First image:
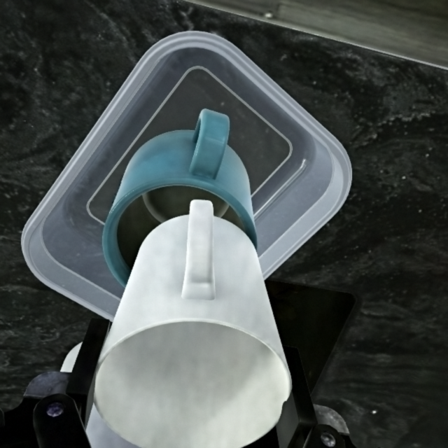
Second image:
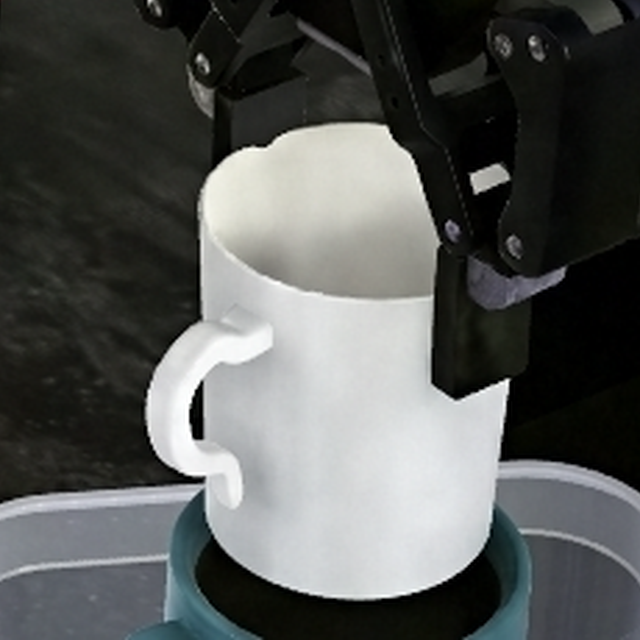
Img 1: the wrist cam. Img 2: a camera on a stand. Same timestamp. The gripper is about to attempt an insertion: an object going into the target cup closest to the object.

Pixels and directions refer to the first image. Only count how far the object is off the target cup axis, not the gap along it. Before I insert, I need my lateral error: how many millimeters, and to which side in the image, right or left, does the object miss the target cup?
10.0 mm, right

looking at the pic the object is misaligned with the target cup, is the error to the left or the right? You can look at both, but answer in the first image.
to the right

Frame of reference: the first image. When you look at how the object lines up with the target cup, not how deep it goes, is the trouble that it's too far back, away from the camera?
Yes

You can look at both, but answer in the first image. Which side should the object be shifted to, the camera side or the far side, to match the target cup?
The camera side, 9.7 mm.
